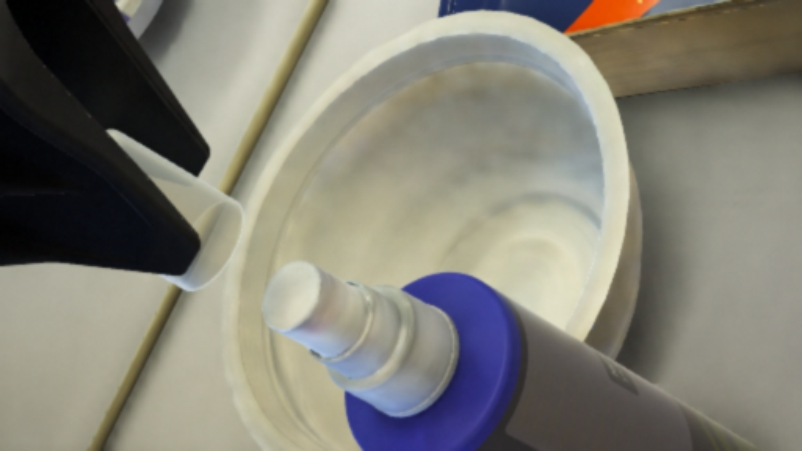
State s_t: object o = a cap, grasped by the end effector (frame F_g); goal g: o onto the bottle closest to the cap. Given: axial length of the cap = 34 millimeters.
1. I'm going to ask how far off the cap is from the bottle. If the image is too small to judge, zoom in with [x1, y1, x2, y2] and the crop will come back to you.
[150, 130, 440, 420]
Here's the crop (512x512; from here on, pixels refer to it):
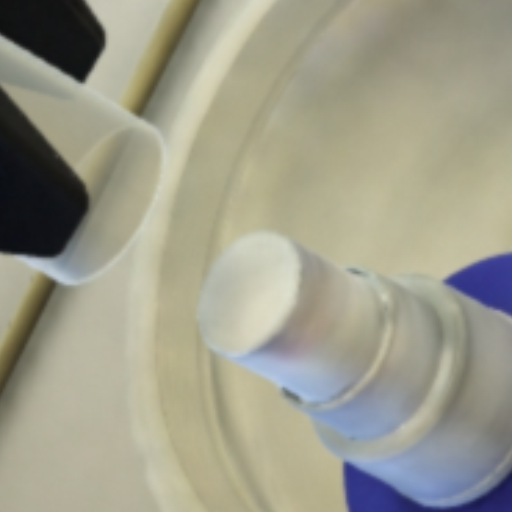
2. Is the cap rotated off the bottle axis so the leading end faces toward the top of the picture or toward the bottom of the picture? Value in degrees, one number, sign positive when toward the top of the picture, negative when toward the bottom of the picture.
-2
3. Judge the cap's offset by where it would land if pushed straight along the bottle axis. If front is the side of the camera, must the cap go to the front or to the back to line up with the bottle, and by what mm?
To the back, 2 mm.
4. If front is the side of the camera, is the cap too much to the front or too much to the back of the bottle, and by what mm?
Too much to the front, 2 mm.
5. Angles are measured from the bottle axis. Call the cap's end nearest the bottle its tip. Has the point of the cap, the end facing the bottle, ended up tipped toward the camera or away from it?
Toward the camera
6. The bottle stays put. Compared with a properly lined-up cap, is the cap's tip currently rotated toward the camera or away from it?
The tip is rotated 11° toward the camera.
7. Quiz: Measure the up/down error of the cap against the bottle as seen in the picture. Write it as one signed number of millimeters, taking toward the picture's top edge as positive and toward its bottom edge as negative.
+1 mm
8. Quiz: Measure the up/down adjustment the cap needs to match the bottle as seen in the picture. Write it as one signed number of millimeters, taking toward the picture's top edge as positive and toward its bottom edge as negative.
-1 mm
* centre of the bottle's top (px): (245, 290)
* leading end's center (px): (105, 203)
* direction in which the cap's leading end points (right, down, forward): [0.71, 0.45, 0.55]
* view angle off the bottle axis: 47 degrees
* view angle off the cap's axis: 61 degrees
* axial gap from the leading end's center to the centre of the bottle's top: 29 mm
